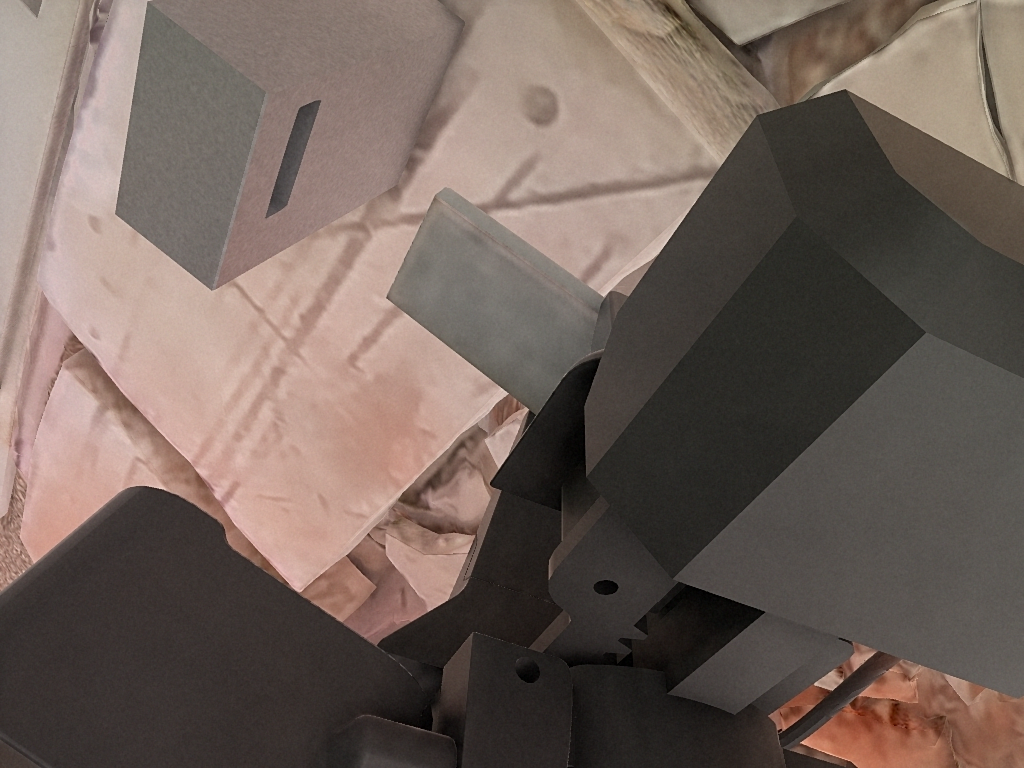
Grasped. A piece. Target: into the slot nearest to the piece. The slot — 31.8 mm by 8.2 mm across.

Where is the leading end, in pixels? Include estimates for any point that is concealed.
(414, 242)

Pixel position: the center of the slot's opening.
(292, 161)

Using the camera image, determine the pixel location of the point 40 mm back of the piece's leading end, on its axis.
(556, 347)

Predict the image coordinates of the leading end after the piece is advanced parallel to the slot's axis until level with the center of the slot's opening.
(301, 155)

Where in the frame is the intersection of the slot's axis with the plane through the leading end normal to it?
(406, 249)

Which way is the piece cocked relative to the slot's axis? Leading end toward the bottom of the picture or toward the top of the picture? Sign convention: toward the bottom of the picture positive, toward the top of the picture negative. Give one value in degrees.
+1.2

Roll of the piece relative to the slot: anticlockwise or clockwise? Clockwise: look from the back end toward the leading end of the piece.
clockwise

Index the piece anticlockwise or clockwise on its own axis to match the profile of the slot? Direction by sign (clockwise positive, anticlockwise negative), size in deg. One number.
-3.5

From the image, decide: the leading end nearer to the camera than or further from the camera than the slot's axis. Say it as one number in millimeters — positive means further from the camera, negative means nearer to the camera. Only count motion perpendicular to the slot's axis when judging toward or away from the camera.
+2.3

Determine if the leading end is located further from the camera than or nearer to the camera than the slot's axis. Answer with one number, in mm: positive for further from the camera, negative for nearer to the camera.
+2.3
